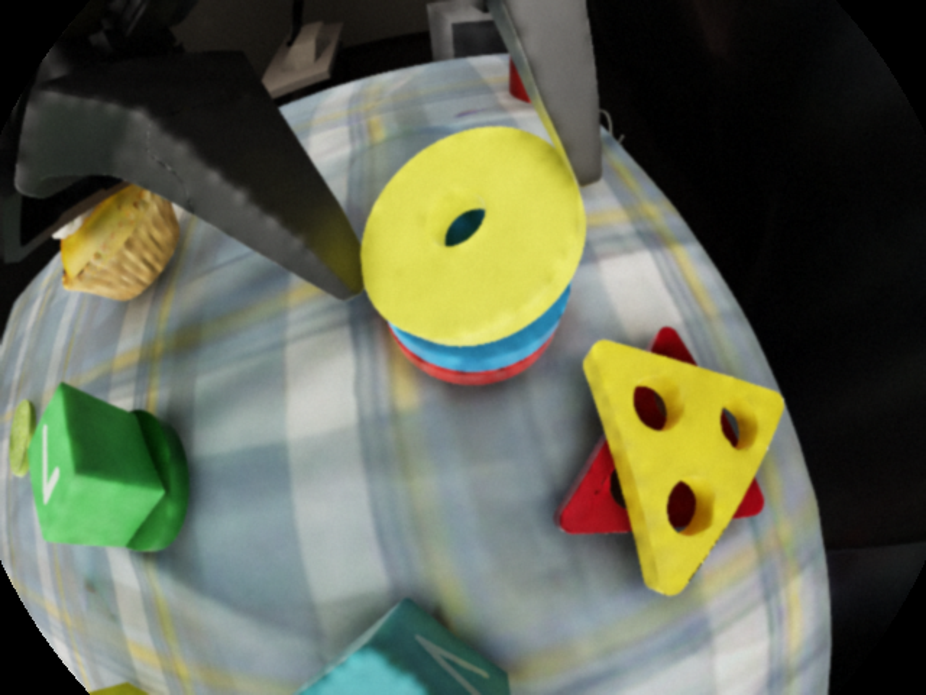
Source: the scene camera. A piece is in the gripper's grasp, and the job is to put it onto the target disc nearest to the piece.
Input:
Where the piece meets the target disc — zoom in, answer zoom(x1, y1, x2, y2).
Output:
zoom(250, 90, 610, 450)
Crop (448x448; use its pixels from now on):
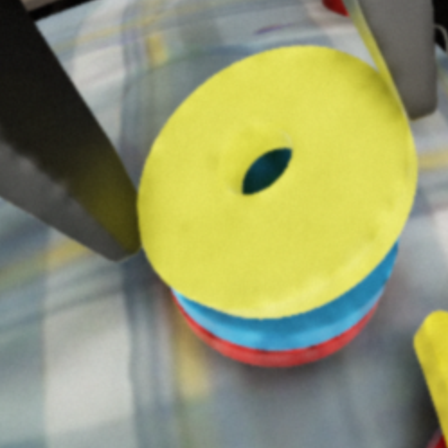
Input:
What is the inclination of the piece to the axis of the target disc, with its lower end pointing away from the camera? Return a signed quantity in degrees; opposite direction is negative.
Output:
11
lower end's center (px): (276, 181)
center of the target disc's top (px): (276, 219)
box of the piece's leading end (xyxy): [165, 73, 417, 319]
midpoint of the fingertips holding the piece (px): (269, 173)
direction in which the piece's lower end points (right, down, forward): [0.45, 0.19, 0.87]
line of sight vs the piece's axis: 38 deg
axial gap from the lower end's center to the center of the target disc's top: 10.8 mm
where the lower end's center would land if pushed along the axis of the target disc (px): (278, 222)
